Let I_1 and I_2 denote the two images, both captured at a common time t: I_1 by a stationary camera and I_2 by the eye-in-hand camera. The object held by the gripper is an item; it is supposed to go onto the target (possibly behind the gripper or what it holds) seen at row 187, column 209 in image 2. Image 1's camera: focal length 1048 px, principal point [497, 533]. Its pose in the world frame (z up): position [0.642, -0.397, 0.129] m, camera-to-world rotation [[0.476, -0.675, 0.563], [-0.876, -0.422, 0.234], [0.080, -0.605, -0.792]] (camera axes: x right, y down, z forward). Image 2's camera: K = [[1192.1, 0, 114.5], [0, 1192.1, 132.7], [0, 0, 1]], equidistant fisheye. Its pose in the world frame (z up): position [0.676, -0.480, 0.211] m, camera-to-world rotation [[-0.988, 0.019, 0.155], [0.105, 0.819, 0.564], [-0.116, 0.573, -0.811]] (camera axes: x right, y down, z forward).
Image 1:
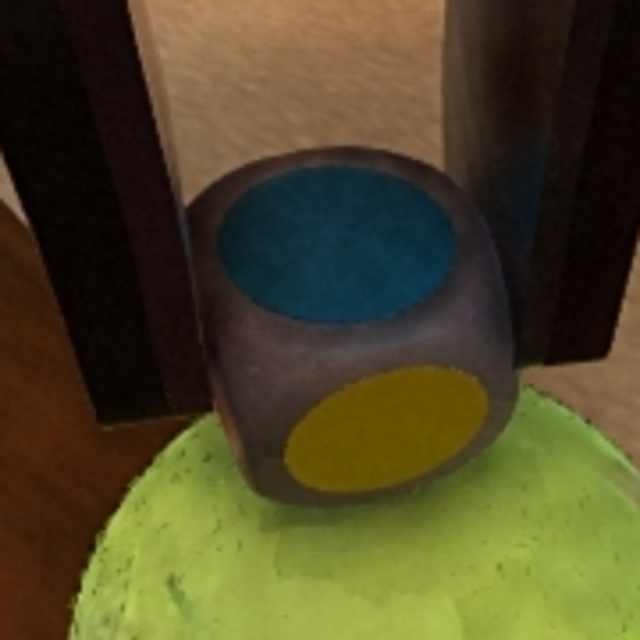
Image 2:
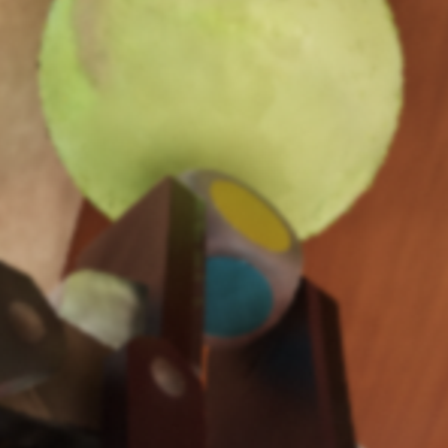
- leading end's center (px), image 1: [348, 409]
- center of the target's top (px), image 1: [397, 459]
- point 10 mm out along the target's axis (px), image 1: [397, 370]
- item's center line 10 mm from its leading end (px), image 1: [346, 327]
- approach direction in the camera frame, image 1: [-0.08, 0.60, 0.79]
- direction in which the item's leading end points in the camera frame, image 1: [-0.10, 0.49, 0.86]
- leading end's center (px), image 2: [208, 223]
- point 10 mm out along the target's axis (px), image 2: [205, 228]
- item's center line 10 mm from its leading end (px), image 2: [211, 260]
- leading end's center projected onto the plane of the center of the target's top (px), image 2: [209, 210]
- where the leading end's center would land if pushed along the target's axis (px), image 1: [349, 435]

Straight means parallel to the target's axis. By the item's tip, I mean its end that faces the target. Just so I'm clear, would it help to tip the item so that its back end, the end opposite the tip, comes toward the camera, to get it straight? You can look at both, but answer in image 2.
No

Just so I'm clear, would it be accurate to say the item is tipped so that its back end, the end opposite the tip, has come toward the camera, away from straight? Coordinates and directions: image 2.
Yes

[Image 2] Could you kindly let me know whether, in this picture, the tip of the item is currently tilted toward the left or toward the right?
The tip is tilted toward the left.

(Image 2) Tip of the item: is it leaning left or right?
Left.

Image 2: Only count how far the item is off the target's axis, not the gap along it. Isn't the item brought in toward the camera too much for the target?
No

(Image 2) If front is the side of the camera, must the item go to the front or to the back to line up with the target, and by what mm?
To the front, 5 mm.
